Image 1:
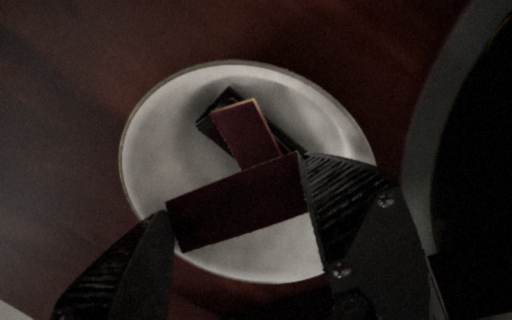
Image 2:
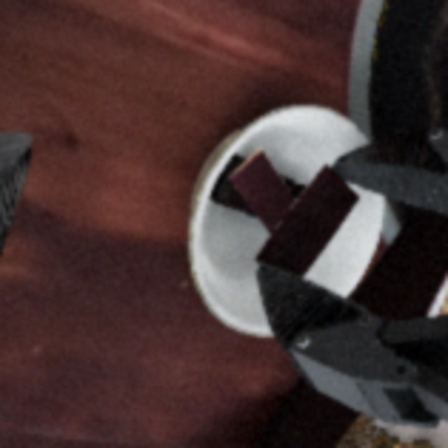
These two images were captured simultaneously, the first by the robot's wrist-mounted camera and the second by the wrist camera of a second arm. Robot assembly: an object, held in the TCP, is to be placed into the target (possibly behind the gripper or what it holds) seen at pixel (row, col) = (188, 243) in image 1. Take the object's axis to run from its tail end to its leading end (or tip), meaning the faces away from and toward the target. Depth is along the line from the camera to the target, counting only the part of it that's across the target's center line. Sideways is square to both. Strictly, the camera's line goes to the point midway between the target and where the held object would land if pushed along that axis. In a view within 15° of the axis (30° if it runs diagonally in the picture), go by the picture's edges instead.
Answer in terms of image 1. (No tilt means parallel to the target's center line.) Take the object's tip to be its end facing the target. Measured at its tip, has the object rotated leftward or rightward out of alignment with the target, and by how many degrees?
Rightward, 9°
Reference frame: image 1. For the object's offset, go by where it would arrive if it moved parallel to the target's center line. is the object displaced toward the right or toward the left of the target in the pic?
toward the right
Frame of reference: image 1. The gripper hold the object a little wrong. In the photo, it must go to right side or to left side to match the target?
Left side
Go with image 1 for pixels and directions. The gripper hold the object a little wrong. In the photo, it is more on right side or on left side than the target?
Right side
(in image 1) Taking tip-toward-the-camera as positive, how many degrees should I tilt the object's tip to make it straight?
26 degrees
